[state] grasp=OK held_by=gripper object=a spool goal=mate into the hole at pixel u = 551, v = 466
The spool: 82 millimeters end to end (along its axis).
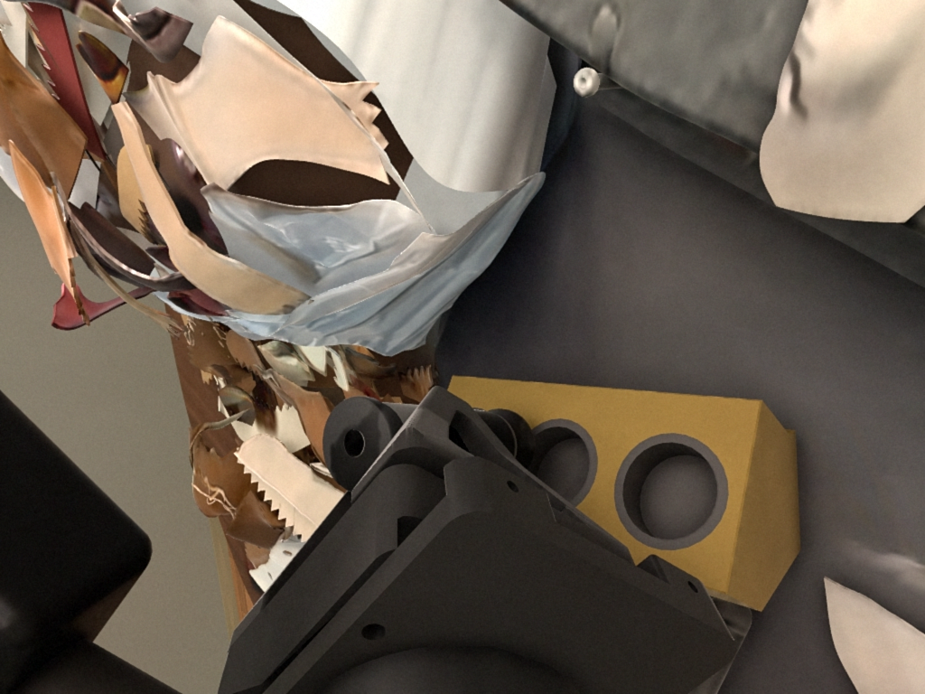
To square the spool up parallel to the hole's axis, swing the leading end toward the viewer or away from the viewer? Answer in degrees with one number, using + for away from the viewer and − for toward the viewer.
-12

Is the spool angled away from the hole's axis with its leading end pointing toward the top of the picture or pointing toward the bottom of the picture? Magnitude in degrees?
up, 14°

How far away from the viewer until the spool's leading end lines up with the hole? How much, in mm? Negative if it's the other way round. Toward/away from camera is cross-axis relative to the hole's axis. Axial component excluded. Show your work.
Leading end at (505, 446), hole at (551, 466)
Gap along the axis ≈ 6.5 mm
Pushed straight in, it lands at (514, 451)
Its miss has a component of 40.0 px away from the viewer
Scale that way ≈ 2.06 px/mm
Offset = 40.0 / 2.06 = 19.4 mm
Final answer: -19.4
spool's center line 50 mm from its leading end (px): (425, 445)
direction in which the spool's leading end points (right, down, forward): [0.58, 0.14, 0.80]
